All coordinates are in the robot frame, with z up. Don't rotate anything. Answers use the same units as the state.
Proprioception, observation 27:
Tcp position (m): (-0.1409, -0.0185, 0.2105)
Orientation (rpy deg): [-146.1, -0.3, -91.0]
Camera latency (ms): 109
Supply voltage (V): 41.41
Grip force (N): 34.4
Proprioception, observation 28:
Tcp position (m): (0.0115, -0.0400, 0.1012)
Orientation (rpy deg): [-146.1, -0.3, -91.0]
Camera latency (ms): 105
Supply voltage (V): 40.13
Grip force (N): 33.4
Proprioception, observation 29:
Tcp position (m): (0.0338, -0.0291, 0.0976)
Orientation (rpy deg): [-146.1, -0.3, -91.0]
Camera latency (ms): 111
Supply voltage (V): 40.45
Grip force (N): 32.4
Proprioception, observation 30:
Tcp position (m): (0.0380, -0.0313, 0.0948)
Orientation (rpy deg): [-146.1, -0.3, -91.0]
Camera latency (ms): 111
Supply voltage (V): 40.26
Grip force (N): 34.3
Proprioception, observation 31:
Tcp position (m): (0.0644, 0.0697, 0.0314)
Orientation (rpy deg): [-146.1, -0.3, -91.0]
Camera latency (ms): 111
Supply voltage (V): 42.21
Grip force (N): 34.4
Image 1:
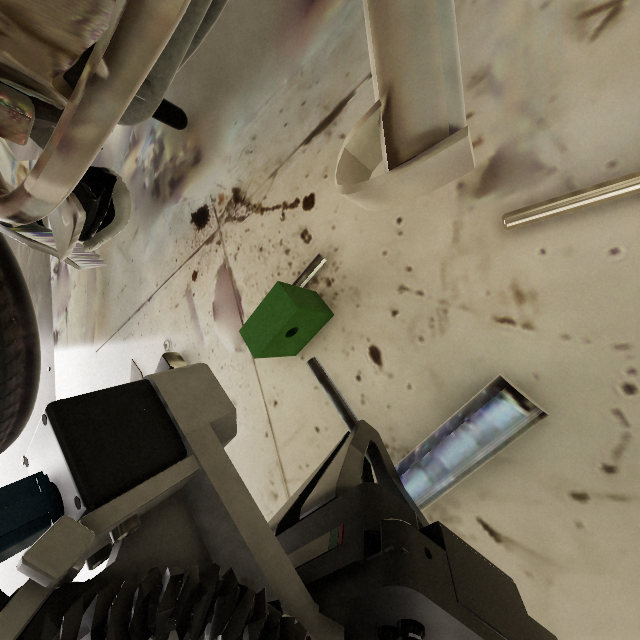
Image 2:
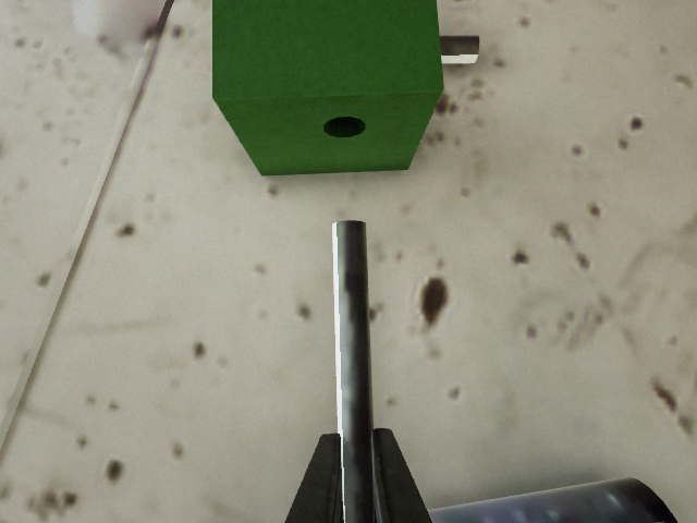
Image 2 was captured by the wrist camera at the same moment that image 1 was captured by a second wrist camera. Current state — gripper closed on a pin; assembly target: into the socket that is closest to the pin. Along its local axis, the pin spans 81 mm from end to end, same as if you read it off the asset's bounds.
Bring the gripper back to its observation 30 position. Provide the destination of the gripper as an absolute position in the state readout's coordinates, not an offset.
(0.0380, -0.0313, 0.0948)
